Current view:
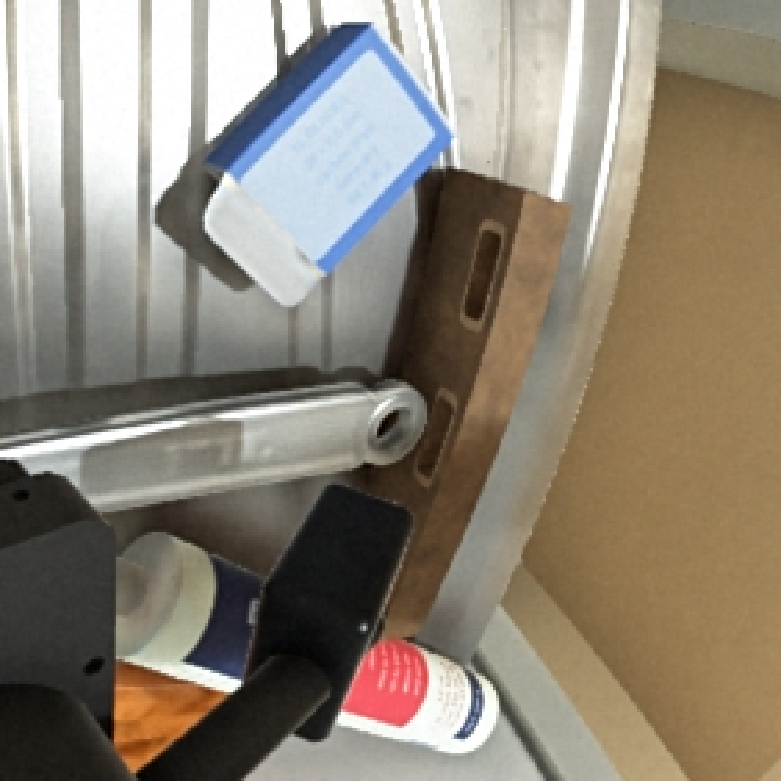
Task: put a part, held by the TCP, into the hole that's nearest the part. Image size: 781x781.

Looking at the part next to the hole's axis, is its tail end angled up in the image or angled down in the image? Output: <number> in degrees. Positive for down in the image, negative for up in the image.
7
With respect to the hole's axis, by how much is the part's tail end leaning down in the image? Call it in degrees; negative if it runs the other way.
7
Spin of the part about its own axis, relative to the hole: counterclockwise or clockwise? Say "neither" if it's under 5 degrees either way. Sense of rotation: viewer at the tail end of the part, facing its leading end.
neither
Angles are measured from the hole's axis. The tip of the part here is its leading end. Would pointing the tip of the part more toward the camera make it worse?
No
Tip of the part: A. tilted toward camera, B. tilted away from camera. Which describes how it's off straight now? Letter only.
B
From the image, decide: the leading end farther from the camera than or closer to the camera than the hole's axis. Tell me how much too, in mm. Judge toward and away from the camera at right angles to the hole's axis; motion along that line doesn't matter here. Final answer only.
5.7 mm farther
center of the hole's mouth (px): (434, 438)
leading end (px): (419, 418)
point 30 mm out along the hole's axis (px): (362, 439)
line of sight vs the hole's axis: 51 degrees
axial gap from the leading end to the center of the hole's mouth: 1.9 mm
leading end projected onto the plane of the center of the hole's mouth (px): (423, 418)
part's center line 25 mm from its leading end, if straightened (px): (360, 418)
